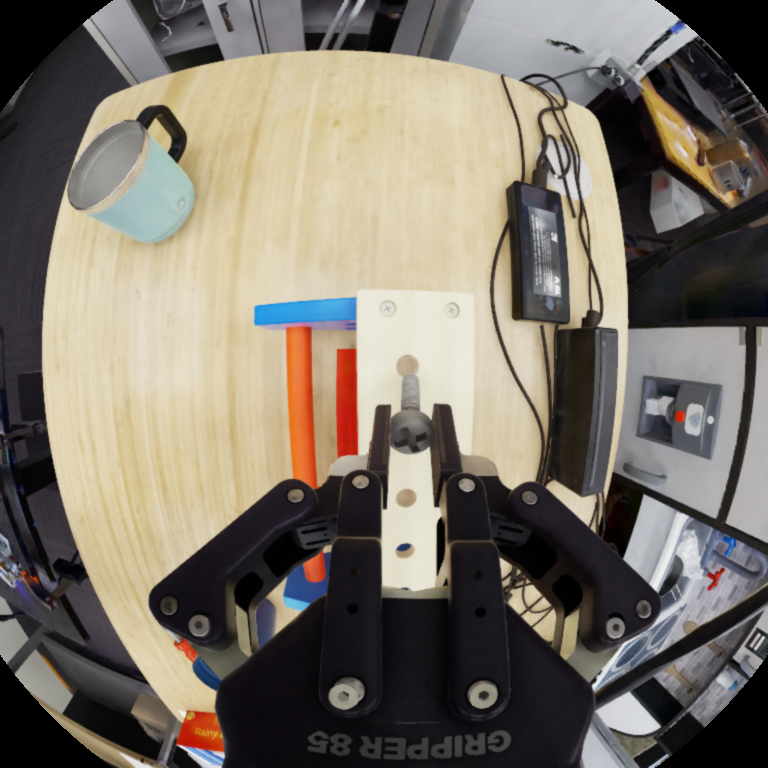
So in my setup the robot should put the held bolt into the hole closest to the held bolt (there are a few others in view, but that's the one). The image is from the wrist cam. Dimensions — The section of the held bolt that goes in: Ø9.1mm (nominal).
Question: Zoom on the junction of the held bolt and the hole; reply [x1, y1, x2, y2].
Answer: [360, 330, 460, 430]
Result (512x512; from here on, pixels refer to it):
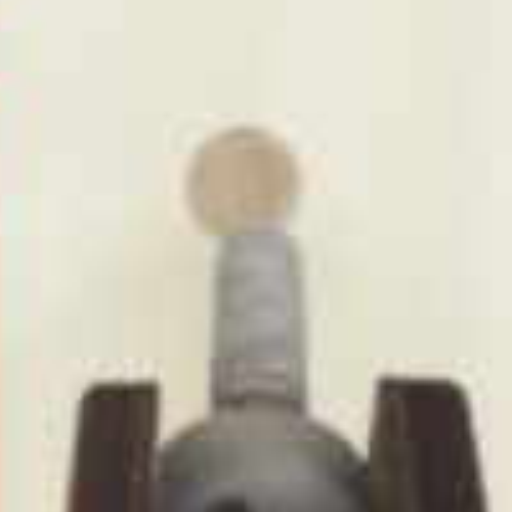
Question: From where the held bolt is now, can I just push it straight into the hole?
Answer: No. Tilt the held bolt's tail end 10.2 deg to the right and 26.4 deg toward the top of the picture, pivoting on its leading end. Shift the held bolt 5 mm toward the top of the picture. Then slide it straight in.
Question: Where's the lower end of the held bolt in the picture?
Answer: [260, 241]
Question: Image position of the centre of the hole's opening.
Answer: [244, 185]
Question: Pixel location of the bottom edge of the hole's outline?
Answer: [243, 241]
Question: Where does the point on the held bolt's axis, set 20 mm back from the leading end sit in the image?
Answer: [259, 350]
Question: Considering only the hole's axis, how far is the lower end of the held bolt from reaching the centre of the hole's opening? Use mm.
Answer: Unclear from nearly end-on: about 3 to 23 mm. A look from the side would settle it.
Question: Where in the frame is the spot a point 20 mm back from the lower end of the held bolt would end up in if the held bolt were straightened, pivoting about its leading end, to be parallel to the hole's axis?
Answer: [302, 259]
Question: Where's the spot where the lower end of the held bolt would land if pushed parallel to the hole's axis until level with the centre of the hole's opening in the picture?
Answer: [243, 234]
